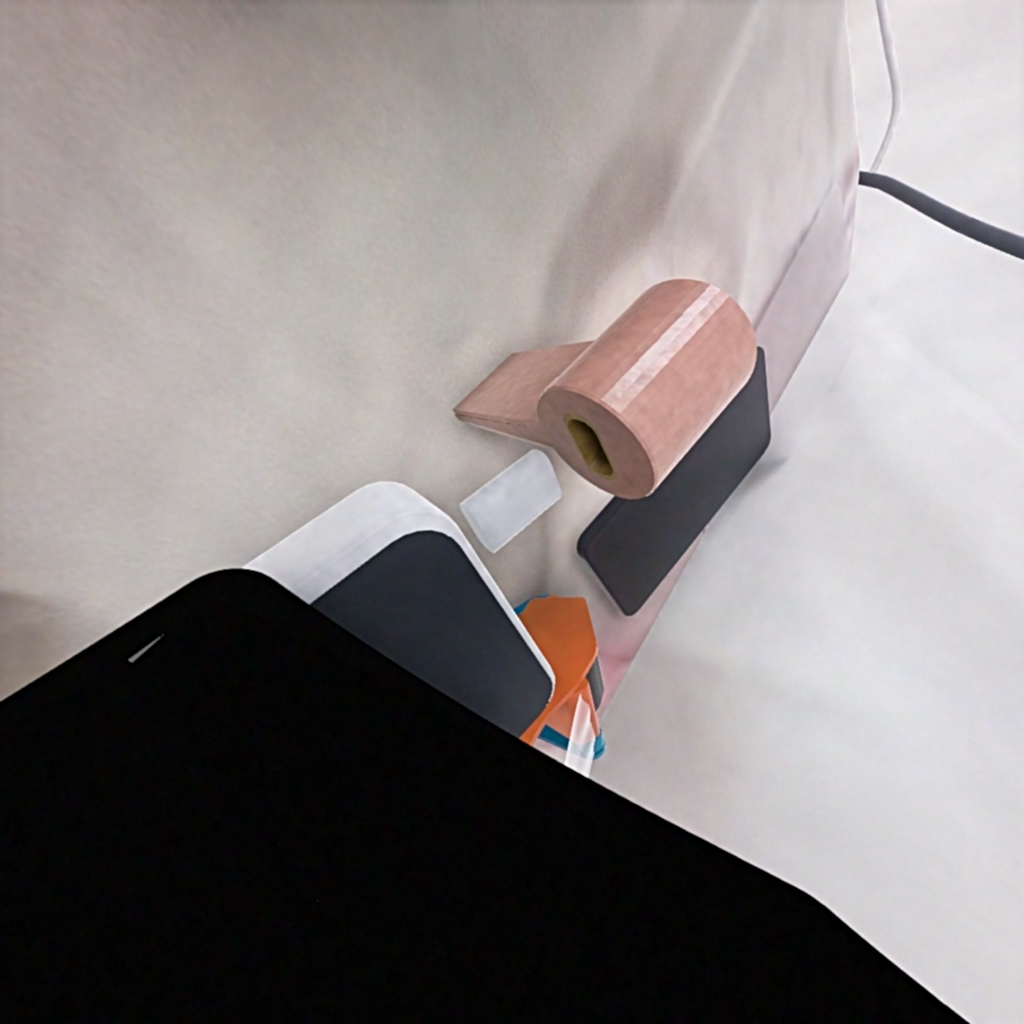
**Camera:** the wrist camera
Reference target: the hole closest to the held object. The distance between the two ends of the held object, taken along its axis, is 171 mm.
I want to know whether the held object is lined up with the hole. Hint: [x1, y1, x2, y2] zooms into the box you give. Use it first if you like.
[320, 360, 640, 680]
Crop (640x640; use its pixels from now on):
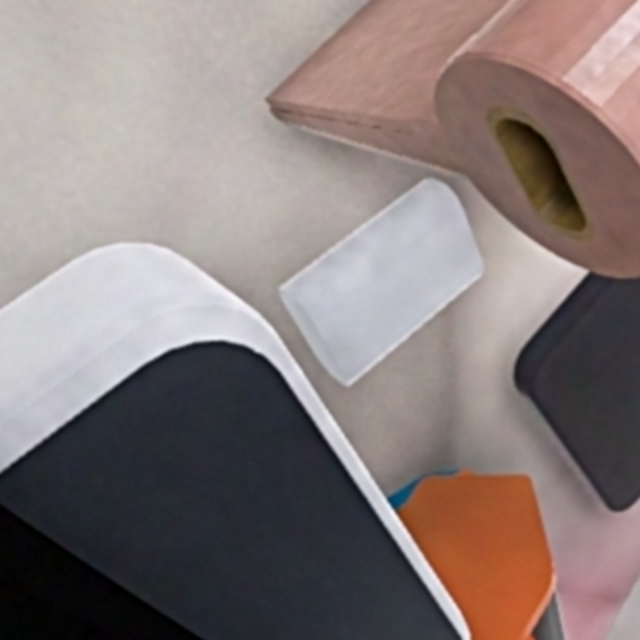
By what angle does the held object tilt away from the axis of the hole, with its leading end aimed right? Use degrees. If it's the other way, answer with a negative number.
7
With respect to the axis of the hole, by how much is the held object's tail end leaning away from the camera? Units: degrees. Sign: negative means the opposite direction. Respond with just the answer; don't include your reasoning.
-8
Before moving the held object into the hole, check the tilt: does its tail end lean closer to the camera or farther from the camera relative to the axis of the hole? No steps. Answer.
Closer
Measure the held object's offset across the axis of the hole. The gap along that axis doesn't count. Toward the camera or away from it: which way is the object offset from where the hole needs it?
Away
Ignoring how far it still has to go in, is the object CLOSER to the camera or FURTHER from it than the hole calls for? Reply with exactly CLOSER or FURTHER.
FURTHER
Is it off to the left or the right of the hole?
left
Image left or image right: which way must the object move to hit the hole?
Image right
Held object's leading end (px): [453, 228]
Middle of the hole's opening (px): [541, 177]
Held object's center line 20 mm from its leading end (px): [326, 331]
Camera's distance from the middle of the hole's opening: 7.1 cm
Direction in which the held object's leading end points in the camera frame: [0.74, -0.61, 0.30]
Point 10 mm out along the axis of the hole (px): [475, 248]
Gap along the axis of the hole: 5 mm
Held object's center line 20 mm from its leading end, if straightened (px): [339, 349]
